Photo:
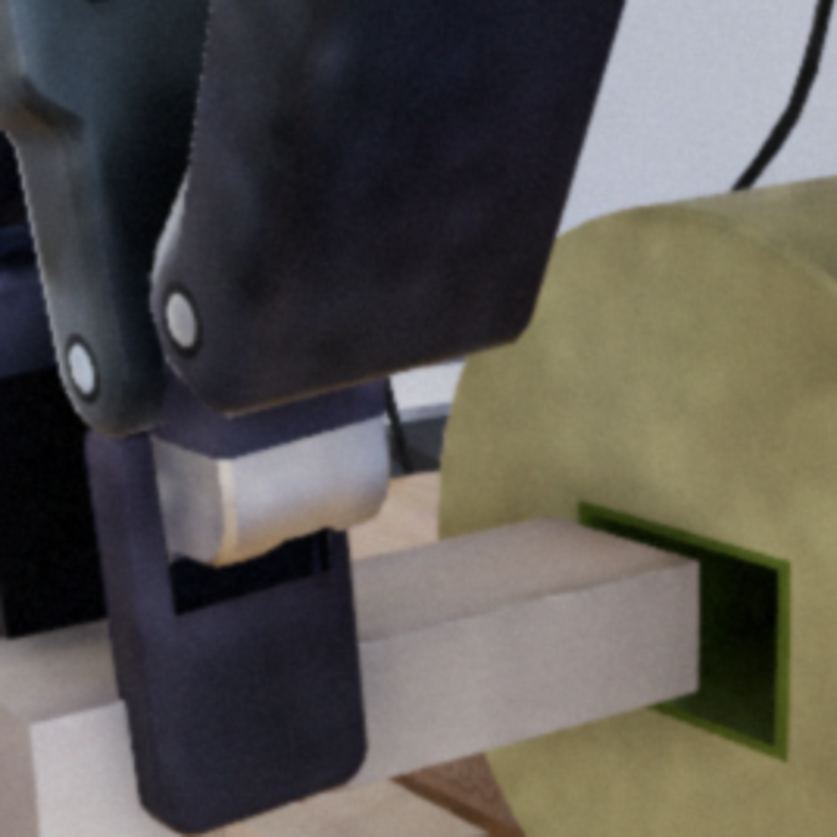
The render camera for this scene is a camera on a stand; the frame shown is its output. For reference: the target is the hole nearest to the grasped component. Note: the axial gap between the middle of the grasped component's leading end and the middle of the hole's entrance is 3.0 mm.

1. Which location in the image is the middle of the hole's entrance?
(678, 625)

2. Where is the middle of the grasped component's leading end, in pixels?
(622, 600)

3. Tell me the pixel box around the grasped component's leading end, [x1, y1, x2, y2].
[550, 514, 700, 692]

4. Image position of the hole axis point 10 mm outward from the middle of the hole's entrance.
(605, 646)

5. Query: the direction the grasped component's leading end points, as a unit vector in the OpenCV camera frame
[0.86, -0.20, 0.46]

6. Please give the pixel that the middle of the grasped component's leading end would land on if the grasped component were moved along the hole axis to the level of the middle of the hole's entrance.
(643, 594)

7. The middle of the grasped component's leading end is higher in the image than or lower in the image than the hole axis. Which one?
higher

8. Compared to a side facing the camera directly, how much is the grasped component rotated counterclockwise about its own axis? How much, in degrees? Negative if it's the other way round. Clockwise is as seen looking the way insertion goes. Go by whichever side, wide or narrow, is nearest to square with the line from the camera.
-22.3

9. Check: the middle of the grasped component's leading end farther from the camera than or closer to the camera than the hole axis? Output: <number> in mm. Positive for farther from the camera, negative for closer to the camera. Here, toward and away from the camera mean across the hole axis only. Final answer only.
4

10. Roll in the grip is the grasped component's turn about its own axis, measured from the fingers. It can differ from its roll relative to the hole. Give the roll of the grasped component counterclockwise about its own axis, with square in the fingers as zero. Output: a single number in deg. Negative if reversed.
0.6
